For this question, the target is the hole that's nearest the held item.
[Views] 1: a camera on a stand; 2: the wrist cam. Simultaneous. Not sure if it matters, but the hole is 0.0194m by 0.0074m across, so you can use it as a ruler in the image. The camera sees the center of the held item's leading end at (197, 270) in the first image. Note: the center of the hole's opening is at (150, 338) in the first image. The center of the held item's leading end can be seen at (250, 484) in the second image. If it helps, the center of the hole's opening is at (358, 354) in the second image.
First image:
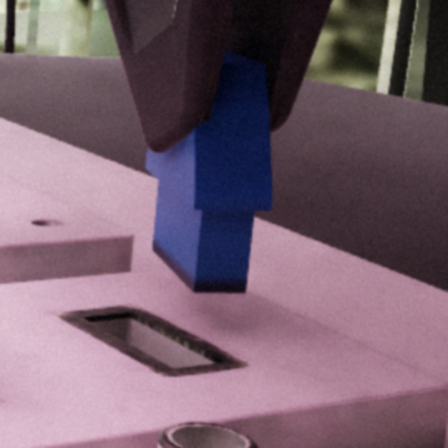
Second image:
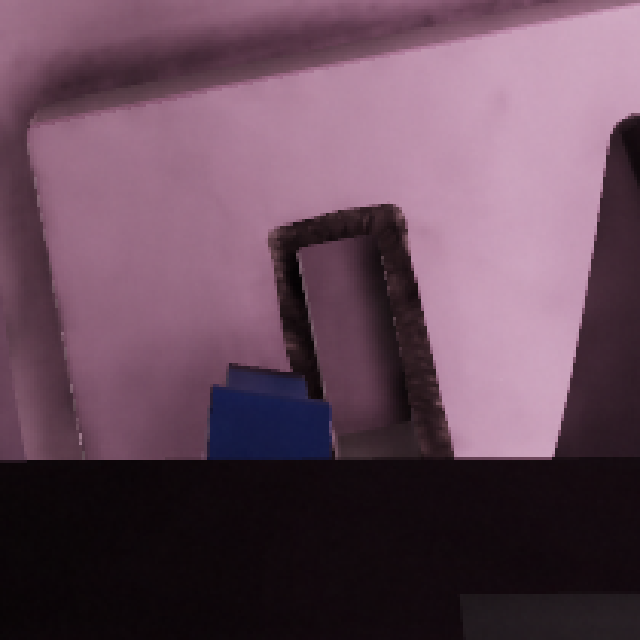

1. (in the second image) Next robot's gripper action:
Roll the held item 19° counterclockwise, as seen from its rear end. Shift the held item 9.9 mm right and 7.8 mm toward the camera. Then push it straight in.
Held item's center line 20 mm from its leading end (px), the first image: (212, 110)
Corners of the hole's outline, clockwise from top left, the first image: (80, 317), (131, 311), (226, 362), (173, 368)
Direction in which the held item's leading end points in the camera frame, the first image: [-0.05, 0.96, 0.27]
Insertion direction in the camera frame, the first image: [-0.06, 0.96, 0.27]
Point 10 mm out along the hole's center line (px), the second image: (365, 394)
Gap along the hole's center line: 5.6 mm
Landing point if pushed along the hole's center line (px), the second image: (250, 458)
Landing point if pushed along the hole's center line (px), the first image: (192, 314)
